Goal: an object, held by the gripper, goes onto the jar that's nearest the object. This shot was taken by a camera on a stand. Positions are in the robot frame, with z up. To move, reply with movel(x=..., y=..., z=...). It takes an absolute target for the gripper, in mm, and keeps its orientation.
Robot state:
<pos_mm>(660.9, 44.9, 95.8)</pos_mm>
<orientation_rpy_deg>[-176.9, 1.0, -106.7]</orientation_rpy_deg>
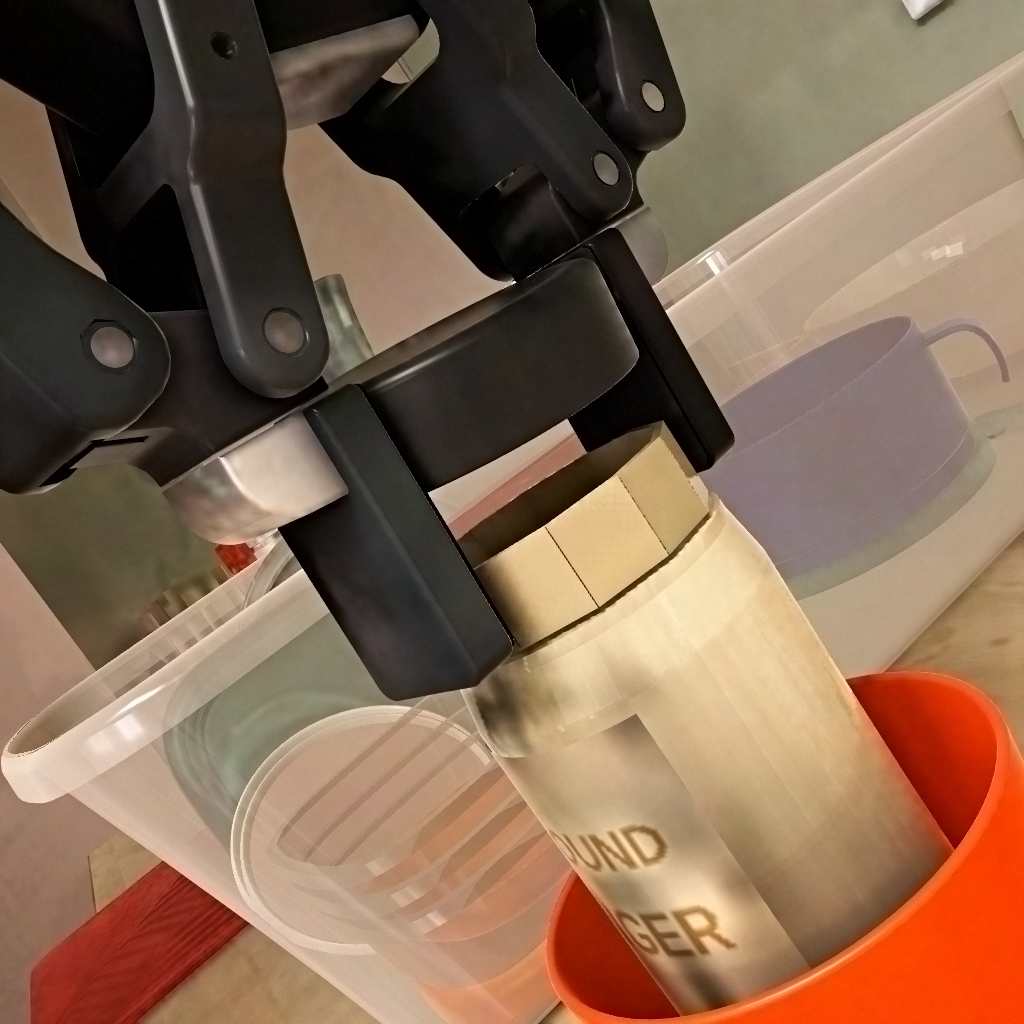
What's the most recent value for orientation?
[-176.9, 1.0, -106.7]
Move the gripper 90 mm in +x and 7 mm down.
movel(x=750.9, y=44.9, z=88.8)
